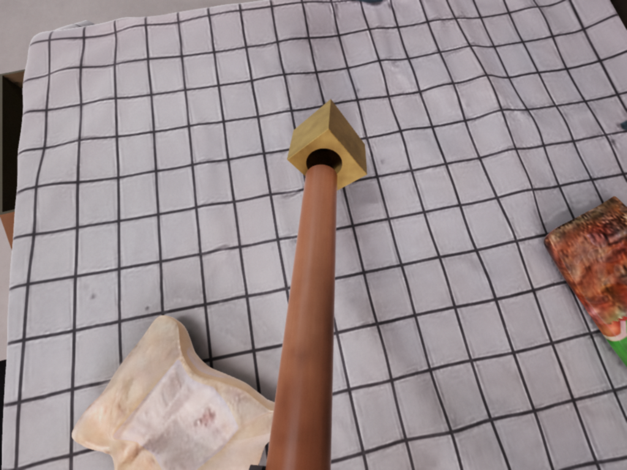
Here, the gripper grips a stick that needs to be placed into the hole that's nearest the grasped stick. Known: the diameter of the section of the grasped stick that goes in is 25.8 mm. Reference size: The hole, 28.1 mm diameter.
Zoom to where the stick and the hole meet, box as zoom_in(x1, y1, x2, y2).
zoom_in(240, 110, 420, 290)
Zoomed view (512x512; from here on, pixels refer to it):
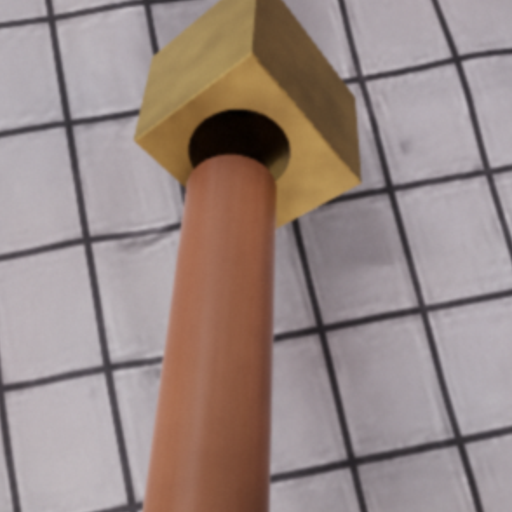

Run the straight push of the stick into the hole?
Not yet. Move the stick 1.2 mm right and 10.2 mm toward the camera. Then push it straight in.
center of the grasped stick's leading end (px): [231, 189]
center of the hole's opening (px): [239, 153]
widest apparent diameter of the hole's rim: 102 px
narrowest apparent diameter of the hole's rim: 83 px
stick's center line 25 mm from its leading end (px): [226, 254]
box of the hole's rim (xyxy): [188, 109, 290, 192]
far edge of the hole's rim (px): [235, 192]
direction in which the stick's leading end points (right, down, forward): [0.07, -0.83, 0.56]
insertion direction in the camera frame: [0.08, -0.83, 0.56]
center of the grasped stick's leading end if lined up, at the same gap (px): [238, 161]
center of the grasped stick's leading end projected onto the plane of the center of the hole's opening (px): [232, 182]
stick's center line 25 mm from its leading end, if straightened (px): [225, 254]
